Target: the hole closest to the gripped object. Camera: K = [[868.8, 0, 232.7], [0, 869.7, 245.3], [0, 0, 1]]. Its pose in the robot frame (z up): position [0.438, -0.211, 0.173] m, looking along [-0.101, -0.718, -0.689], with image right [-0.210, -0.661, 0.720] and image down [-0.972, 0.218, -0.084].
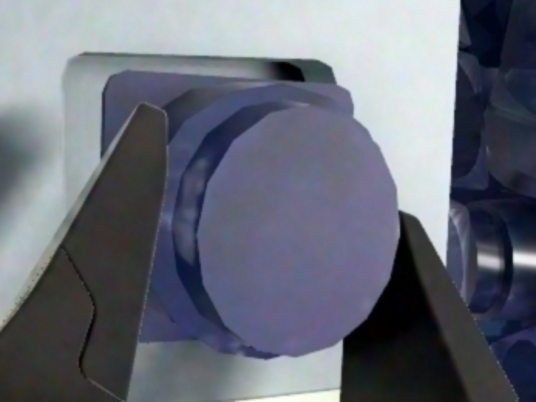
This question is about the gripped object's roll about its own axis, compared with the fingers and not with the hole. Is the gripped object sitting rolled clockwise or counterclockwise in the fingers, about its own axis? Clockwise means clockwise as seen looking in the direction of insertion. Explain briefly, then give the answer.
Across its leading end, its midline runs from x=220, y=335 to x=232, y=77
Square in the fingers, that would run from x=182, y=330 to x=271, y=87
So it's rolled about 19° counterclockwise
=> Counterclockwise

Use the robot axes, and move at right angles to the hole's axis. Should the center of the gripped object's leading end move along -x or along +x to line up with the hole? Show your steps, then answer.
Move toward the bottom of the picture ≈ -0.2 mm, along [-0.85, 0.39, -0.34]
Move to the far side ≈ -2.1 mm, along [-0.50, -0.79, 0.34]
x: -0.2 × -0.85 + -2.1 × -0.5 = 1.2 mm
=> +x

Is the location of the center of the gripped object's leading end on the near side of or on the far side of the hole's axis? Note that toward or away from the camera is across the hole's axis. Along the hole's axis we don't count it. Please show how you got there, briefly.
Leading end at x=226, y=209, hole at x=205, y=201
Gap along the axis ≈ 5.0 mm
Pushed straight in, it lands at x=216, y=205
Its miss has a component of 11.8 px to the far side
Scale that way ≈ 5.49 px/mm
Offset = 11.8 / 5.49 = 2.1 mm
=> Far side

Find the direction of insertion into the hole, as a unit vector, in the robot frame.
[0.13, -0.46, -0.88]

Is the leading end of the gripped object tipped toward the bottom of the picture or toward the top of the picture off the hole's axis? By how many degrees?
1° down

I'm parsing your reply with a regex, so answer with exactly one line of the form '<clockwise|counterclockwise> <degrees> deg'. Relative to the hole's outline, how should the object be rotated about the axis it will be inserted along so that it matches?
counterclockwise 2 deg

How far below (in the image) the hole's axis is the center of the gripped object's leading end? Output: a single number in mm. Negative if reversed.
0.2

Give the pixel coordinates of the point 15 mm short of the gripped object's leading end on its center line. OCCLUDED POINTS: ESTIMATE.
x=262, y=220

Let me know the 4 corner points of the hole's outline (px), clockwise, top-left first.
x=60, y=50, x=337, y=60, x=328, y=328, x=65, y=350

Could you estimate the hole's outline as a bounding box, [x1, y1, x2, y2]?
[60, 50, 337, 350]

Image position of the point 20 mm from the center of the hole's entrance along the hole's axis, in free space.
x=248, y=215

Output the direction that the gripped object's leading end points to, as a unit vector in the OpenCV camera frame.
[-0.37, -0.15, 0.92]

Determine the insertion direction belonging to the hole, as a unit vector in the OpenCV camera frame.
[-0.35, -0.16, 0.92]

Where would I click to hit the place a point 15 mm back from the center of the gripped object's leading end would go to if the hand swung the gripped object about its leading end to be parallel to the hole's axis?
x=261, y=221
